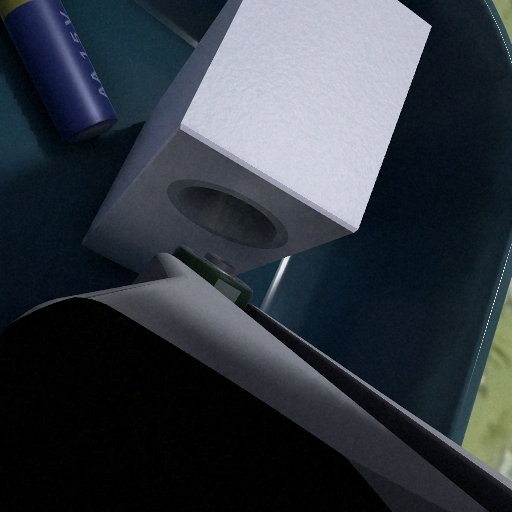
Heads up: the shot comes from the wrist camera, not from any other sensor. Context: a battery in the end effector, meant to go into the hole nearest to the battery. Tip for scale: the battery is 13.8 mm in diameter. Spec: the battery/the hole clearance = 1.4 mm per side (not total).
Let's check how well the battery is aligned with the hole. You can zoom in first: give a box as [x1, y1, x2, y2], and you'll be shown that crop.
[150, 130, 350, 330]
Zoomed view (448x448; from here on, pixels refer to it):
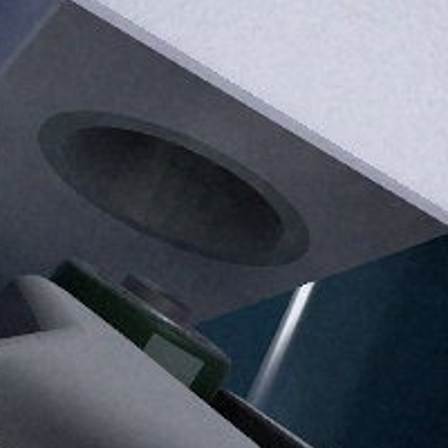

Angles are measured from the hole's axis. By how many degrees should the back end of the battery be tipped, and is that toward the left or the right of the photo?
9.0°, toward the right.

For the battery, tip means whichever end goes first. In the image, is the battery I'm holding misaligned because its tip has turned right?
Yes

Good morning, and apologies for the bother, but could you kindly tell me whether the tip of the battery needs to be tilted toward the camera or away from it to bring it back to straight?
Away

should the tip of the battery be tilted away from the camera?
yes

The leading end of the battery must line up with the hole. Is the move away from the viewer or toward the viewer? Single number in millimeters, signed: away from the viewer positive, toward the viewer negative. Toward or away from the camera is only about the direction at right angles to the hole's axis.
0

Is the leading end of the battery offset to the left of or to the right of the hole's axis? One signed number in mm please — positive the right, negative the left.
2

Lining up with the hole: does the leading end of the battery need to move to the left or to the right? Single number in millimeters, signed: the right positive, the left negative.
-2

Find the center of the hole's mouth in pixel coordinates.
x=172, y=193

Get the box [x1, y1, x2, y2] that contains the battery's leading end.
[84, 239, 239, 340]

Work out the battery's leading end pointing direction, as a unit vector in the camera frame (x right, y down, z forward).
[0.54, -0.84, -0.01]

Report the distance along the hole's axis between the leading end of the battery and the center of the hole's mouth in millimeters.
7 mm

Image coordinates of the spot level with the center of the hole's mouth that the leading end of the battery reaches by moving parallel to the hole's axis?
x=198, y=207

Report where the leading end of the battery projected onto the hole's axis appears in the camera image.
x=135, y=276
